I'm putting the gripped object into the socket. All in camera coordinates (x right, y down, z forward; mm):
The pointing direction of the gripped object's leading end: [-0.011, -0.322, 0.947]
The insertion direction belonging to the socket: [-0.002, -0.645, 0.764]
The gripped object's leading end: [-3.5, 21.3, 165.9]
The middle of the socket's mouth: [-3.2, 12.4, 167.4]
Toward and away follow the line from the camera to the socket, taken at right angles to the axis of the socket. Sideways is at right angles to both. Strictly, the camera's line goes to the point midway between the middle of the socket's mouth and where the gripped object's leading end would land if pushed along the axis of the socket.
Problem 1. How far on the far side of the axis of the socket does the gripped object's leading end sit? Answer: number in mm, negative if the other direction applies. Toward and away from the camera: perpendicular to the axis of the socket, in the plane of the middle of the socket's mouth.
5.9

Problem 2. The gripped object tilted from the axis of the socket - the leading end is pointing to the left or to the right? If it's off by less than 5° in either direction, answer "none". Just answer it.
none

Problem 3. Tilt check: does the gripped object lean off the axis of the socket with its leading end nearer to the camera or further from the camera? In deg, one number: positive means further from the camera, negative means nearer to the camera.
21
